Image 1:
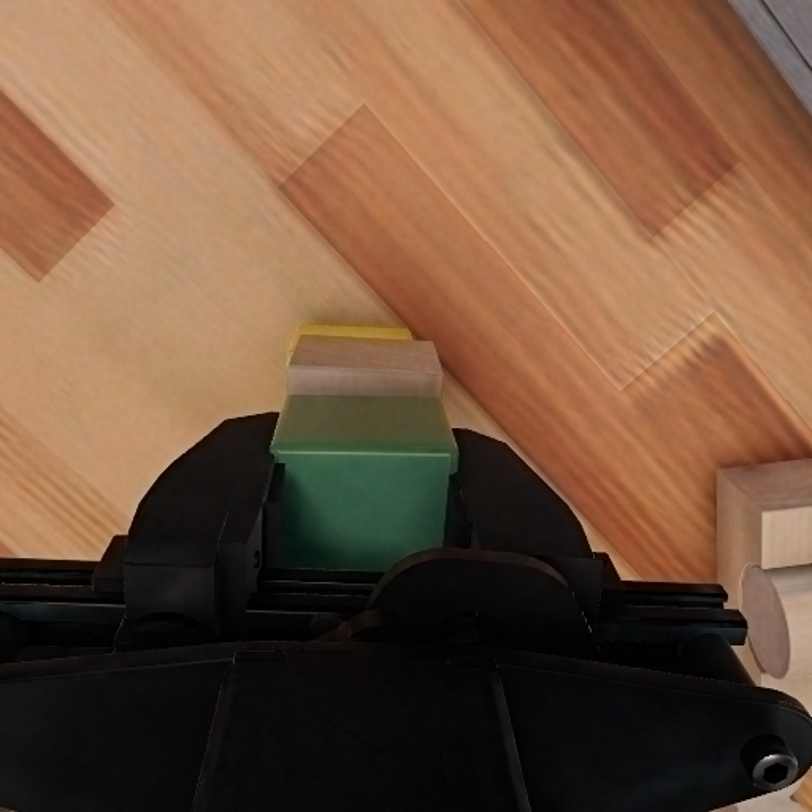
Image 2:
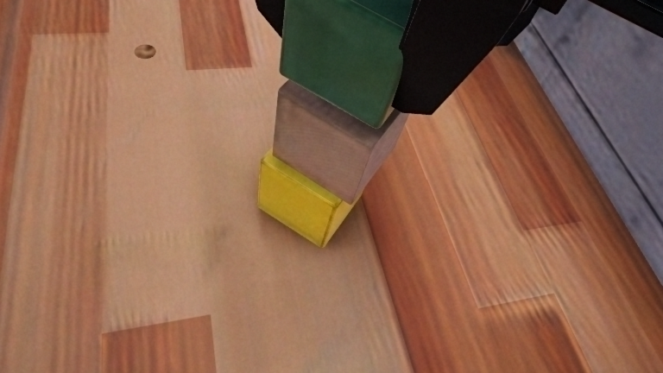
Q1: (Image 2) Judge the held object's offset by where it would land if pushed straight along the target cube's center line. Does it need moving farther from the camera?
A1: Yes.
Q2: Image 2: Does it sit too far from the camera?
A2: No.
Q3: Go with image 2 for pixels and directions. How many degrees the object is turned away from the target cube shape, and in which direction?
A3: 2° counterclockwise
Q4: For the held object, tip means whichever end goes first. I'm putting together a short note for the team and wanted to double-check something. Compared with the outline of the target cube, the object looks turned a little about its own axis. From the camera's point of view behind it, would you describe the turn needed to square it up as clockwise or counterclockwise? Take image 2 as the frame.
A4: Clockwise
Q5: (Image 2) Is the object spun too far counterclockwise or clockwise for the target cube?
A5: Counterclockwise
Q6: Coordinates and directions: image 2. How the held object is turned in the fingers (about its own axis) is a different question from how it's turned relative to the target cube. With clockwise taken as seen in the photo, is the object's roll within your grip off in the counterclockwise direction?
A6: Yes
